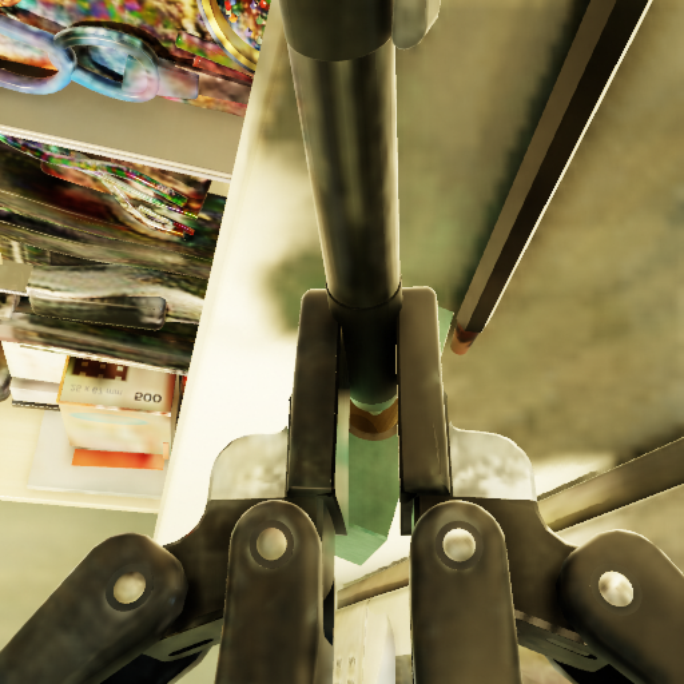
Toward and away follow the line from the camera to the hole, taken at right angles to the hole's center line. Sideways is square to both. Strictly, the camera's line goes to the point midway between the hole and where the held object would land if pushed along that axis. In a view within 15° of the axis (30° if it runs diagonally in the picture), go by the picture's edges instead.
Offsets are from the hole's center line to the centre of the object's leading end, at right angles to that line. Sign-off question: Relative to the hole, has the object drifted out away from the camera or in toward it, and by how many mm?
In toward the camera, 2 mm
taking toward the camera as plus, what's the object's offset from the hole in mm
+2 mm
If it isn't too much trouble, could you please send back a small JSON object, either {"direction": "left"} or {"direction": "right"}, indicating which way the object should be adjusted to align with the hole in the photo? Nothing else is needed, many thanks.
{"direction": "left"}
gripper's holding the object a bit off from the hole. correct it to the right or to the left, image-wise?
to the left
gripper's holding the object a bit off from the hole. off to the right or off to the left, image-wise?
to the right
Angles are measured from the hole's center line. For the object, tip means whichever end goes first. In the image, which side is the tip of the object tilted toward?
Right
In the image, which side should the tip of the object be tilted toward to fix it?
Left
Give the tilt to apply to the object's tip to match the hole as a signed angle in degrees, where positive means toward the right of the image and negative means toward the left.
-15°
